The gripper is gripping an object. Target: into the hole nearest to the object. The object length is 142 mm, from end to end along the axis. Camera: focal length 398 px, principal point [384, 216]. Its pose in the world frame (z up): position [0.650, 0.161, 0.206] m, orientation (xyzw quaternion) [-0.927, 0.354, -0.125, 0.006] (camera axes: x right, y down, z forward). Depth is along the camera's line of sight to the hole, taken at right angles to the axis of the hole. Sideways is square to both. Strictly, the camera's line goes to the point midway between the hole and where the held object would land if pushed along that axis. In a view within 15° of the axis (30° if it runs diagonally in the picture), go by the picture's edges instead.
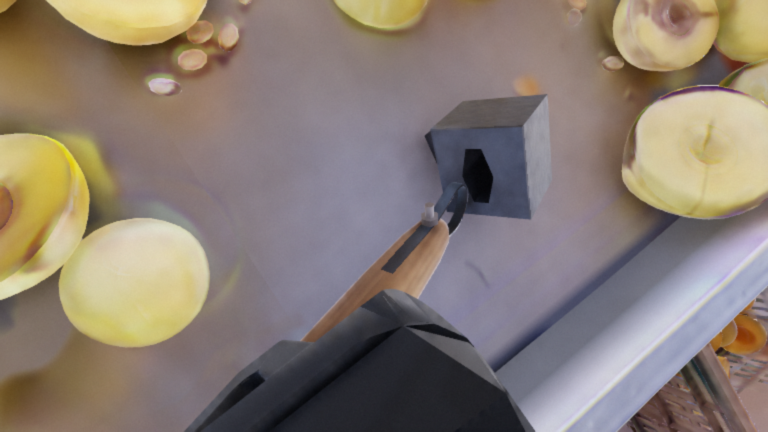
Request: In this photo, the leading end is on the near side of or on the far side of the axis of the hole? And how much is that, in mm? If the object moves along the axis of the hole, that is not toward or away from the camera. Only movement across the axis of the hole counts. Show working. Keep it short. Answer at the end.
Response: Leading end at [463, 193], hole at [477, 176]
Gap along the axis ≈ 2.9 mm
Pushed straight in, it lands at [466, 190]
Its miss has a component of 17.5 px to the far side
Scale that way ≈ 2.06 px/mm
Offset = 17.5 / 2.06 = 8.5 mm
Answer: far side, 8.5 mm
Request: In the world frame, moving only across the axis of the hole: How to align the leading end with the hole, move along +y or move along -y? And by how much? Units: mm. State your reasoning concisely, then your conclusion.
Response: Move right ≈ 0.0 mm, along [0.12, -0.96, 0.23]
Move to the far side ≈ -8.5 mm, along [-0.45, -0.26, -0.85]
y: 0.0 × -0.96 + -8.5 × -0.26 = 2.2 mm
Answer: +y, 2.2 mm
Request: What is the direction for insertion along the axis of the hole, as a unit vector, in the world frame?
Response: [0.88, 0.00, -0.47]
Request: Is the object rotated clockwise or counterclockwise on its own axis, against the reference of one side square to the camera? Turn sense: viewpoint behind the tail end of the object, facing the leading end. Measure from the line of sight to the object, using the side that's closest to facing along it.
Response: counterclockwise
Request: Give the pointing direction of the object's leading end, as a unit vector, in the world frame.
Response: [0.88, 0.00, -0.47]
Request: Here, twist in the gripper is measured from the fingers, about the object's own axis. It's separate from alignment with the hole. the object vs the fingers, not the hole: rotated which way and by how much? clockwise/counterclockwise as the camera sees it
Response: clockwise, 35°
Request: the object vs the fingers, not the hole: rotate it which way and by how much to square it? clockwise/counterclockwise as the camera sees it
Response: counterclockwise, 35°
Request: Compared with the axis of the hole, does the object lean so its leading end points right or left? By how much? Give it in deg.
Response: 0 deg
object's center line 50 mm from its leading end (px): [401, 272]
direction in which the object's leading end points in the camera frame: [0.52, -0.53, 0.66]
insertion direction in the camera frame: [0.53, -0.53, 0.66]
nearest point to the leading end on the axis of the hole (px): [474, 180]
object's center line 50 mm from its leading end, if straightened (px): [401, 272]
